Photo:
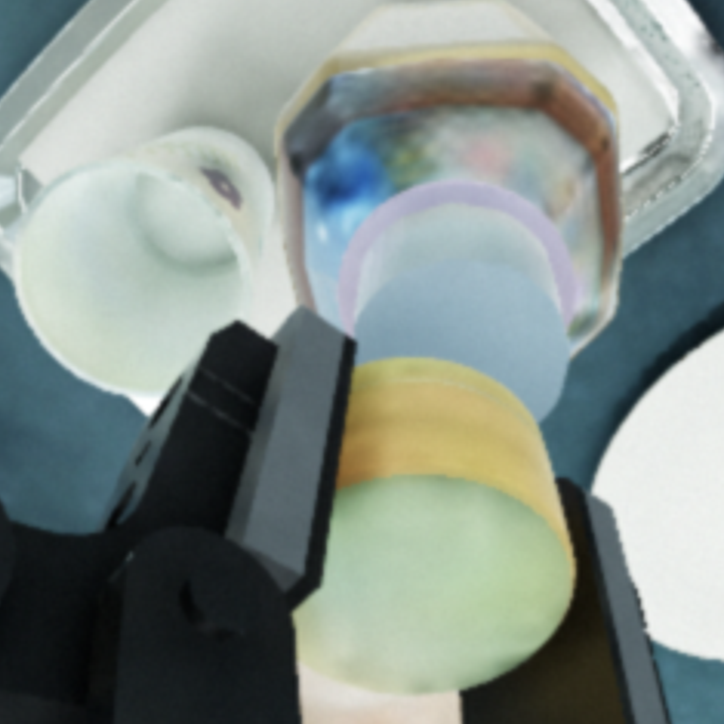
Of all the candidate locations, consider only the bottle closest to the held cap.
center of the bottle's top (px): [460, 361]
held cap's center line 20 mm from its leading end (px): [415, 597]
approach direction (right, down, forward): [-0.01, -0.40, 0.91]
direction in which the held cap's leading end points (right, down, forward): [-0.07, -0.41, 0.91]
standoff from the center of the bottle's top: 10.3 mm
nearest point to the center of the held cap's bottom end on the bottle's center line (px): [462, 406]
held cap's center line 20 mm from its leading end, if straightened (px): [403, 596]
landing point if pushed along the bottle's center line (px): [411, 427]

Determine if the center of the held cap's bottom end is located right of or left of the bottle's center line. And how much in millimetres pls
left, 6.0 mm

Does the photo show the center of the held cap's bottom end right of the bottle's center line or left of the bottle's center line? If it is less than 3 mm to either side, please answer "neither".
left

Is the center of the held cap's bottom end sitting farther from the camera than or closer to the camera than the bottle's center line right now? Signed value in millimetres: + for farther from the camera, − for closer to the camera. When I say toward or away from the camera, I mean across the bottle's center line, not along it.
9.6

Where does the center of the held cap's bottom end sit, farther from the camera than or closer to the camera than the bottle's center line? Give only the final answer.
farther
